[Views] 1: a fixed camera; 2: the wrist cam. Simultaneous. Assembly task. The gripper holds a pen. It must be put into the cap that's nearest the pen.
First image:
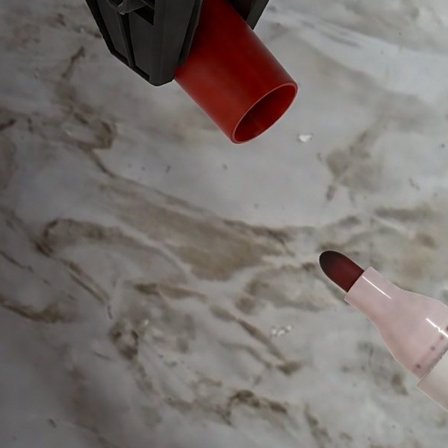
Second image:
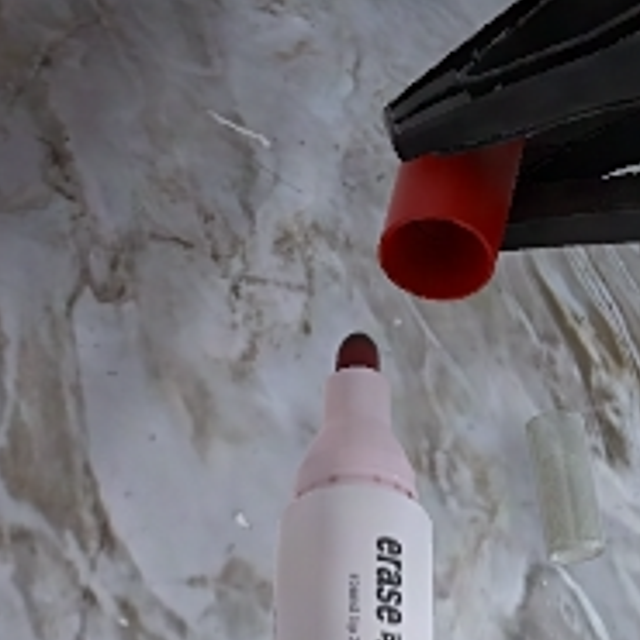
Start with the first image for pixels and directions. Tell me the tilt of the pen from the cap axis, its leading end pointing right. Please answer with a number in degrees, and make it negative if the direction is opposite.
-11
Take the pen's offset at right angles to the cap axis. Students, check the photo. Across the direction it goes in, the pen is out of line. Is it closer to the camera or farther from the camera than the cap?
Closer
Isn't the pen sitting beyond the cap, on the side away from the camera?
No
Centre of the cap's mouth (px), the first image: [265, 113]
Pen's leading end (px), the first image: [320, 254]
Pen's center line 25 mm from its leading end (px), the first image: [435, 344]
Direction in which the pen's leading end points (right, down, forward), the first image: [-0.78, -0.62, 0.03]
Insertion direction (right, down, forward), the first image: [-0.65, -0.76, 0.04]
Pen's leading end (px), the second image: [358, 334]
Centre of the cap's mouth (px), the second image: [436, 259]
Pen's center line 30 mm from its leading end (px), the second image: [353, 554]
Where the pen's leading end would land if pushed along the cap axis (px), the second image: [395, 206]
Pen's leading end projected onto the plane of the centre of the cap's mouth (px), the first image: [221, 139]
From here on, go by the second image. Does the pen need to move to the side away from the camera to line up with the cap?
Yes
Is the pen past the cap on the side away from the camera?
No
